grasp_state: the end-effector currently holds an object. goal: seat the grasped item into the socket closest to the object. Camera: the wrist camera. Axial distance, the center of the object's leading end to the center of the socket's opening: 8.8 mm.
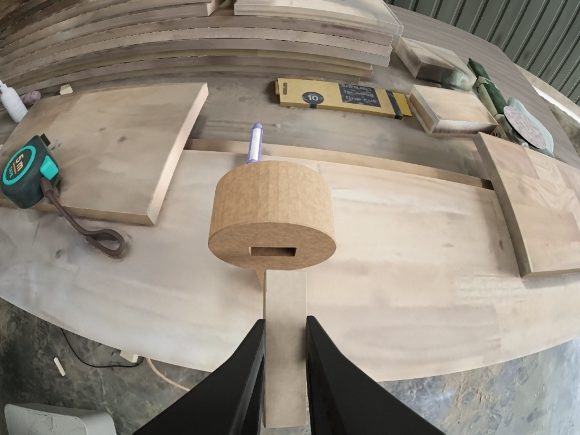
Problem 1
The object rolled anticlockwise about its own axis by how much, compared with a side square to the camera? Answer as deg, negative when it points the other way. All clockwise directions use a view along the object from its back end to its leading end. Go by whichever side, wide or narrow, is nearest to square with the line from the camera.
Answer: -11

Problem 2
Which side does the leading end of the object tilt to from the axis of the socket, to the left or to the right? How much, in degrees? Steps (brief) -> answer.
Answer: Leading end at [284, 271]
50 mm back along its center line: [284, 383]
If it were straight, that would be at [286, 385]
The difference has a component of 1.5 px to the left
At about 2.41 px/mm, that's 1.5 / 2.41 = 0.6 mm
Its back end leans asin(0.6 / 50) = 1° that way, so its leading end points to the right
Answer: right, 1°

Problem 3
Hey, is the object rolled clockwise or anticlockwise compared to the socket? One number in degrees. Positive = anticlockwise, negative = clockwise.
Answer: -8

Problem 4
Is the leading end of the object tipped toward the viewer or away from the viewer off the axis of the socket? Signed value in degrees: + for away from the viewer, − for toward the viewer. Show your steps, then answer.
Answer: If it were straight, the object would be seen about 73° from end-on
It's seen about 80° from end-on
Its back end leans 80 - 73 = 7° away from the viewer, so its leading end points toward the viewer
Answer: -7

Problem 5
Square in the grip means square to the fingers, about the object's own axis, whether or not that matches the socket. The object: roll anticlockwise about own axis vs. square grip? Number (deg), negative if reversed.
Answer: -11
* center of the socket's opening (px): [272, 251]
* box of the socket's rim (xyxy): [248, 246, 296, 256]
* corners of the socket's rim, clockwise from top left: [248, 246], [296, 247], [294, 256], [250, 255]
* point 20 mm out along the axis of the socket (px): [272, 295]
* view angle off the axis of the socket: 68°
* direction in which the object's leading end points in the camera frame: [0.00, -0.93, 0.37]
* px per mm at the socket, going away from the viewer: 0.8
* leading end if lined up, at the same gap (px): [272, 270]
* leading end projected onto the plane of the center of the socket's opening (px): [284, 253]
